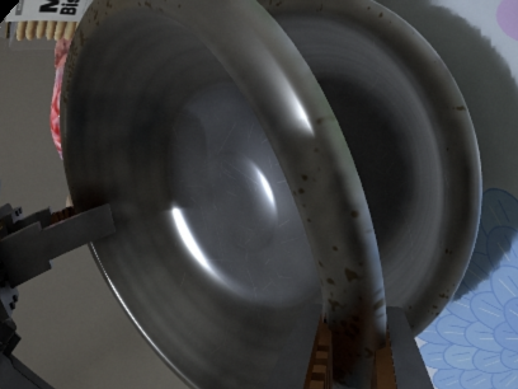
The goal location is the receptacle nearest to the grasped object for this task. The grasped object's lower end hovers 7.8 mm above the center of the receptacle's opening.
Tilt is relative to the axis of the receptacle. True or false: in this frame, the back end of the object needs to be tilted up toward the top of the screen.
True

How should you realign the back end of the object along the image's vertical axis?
Tilt it up

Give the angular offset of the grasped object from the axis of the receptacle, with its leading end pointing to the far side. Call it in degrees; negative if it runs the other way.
-1

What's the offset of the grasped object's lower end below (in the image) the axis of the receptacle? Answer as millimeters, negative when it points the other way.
+0.7

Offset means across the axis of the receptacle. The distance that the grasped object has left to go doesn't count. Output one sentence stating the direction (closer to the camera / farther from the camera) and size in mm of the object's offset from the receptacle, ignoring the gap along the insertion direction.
The object is 8.0 mm farther from the camera.

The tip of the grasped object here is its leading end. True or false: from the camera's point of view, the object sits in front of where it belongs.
False

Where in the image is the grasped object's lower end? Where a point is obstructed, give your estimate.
(237, 203)

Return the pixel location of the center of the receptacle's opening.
(260, 193)

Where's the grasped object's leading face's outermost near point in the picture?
(325, 175)

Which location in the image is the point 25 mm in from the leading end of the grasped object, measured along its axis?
(194, 225)

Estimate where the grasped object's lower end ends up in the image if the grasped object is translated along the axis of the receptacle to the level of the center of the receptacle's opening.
(249, 199)

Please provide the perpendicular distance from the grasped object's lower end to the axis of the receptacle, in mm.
8.0
